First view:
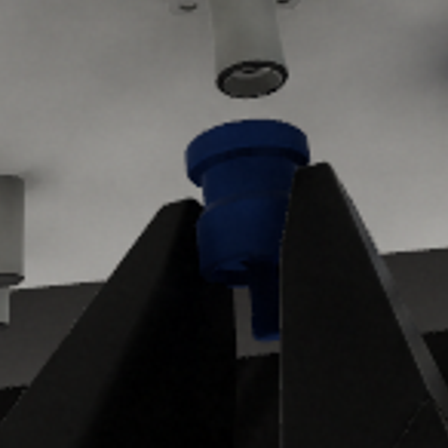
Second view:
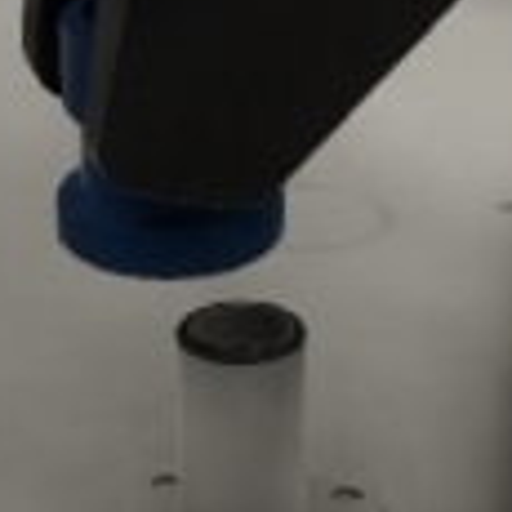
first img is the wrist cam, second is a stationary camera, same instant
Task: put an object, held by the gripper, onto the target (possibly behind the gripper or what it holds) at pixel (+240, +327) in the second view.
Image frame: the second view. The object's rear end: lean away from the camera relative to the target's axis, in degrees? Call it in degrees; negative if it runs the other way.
0
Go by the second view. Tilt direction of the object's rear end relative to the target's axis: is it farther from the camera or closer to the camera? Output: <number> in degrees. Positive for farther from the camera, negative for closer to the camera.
0
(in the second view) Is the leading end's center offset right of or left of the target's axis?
left
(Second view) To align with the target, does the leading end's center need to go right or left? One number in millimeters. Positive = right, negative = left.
4.4
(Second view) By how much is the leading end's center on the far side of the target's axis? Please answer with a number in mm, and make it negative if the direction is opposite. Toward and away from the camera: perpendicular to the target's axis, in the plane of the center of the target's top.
2.0
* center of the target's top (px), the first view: [252, 82]
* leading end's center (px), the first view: [245, 144]
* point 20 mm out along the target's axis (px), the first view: [275, 251]
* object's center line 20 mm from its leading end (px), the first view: [267, 317]
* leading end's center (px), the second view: [171, 235]
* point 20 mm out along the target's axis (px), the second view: [238, 30]
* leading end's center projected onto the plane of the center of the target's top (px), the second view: [172, 314]
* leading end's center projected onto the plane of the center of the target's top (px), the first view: [240, 102]
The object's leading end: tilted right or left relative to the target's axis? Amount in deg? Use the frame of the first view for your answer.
0°
